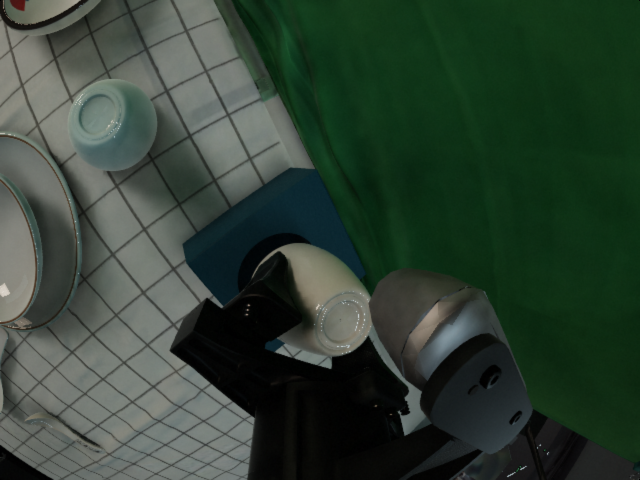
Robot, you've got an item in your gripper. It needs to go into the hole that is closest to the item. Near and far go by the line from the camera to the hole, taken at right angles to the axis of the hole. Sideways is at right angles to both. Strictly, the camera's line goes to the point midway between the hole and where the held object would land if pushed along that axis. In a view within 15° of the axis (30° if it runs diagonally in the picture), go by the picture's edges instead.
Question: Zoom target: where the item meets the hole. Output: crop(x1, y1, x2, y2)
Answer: crop(190, 210, 390, 410)
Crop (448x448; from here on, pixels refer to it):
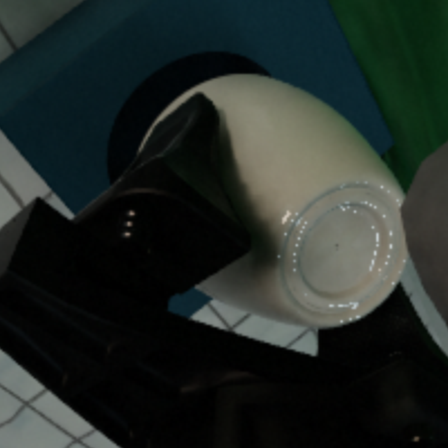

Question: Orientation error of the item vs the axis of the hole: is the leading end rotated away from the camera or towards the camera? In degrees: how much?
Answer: away, 11°

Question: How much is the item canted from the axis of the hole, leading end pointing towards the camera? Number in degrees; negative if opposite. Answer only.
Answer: -11

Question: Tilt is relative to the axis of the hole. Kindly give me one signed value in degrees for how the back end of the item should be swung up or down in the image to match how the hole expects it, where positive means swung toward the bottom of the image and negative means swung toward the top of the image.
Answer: +4°

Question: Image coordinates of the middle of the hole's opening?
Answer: [204, 148]

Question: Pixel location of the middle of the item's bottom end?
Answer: [236, 178]

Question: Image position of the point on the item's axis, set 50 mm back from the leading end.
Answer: [300, 222]

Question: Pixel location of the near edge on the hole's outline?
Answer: [137, 84]

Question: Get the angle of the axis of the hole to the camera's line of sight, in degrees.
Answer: 33°

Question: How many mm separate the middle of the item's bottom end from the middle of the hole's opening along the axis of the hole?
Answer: 24.0 mm

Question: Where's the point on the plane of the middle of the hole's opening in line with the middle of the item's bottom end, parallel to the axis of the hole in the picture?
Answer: [208, 153]

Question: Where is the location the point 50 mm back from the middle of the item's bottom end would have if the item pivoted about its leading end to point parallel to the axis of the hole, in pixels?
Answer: [312, 247]
